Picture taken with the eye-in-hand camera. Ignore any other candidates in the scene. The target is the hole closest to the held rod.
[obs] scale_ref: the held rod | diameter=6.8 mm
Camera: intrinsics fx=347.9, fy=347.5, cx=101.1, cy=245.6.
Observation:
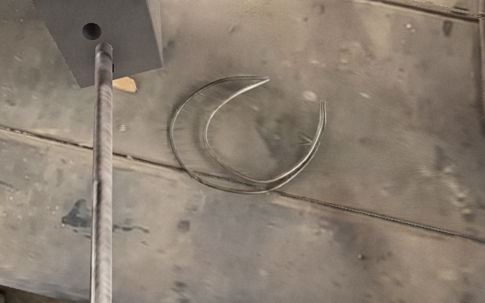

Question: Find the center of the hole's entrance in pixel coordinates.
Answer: [91, 31]

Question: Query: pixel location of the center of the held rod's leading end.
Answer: [103, 49]

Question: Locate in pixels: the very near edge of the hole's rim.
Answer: [91, 22]

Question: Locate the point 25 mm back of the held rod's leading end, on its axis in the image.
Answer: [103, 99]

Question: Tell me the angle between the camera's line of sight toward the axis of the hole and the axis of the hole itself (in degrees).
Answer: 40

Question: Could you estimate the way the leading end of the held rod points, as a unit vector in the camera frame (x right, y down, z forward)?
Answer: [0.01, -0.94, 0.34]

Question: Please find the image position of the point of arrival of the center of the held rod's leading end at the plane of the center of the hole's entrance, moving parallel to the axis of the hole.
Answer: [104, 21]

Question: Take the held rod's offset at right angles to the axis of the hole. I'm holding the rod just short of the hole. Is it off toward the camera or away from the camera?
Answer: It's off toward the camera.

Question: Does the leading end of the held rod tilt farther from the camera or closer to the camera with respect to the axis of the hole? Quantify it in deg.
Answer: 1° farther

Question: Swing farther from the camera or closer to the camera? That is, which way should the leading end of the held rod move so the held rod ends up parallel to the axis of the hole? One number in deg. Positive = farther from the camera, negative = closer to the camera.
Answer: -1

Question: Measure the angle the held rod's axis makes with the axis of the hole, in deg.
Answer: 1
